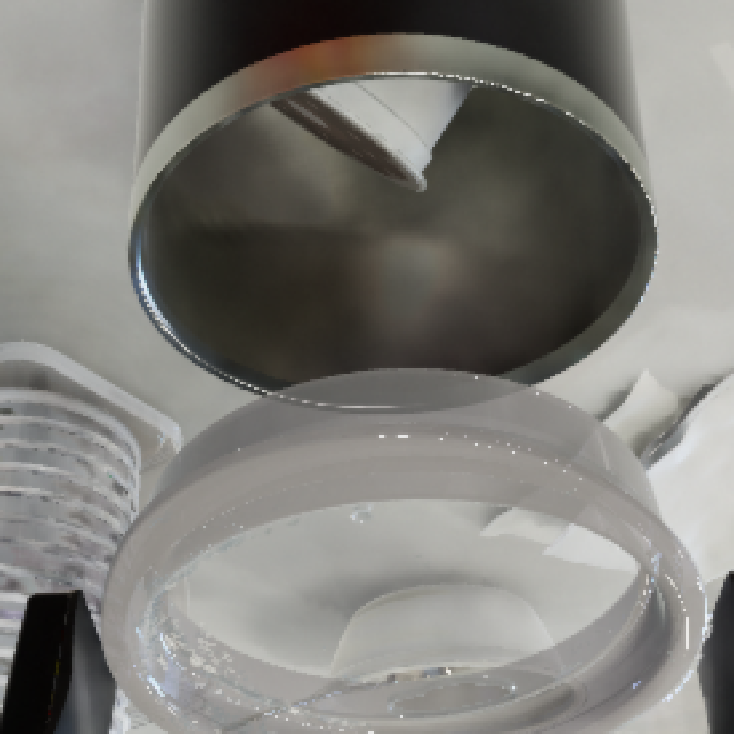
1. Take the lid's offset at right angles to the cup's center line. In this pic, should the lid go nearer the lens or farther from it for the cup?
Nearer
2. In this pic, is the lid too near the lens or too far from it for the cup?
Too far
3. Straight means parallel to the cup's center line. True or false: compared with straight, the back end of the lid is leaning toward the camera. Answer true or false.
true
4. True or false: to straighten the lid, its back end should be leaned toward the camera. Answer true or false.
false
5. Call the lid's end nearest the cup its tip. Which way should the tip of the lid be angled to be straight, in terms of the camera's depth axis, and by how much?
Toward the camera, 12.3°
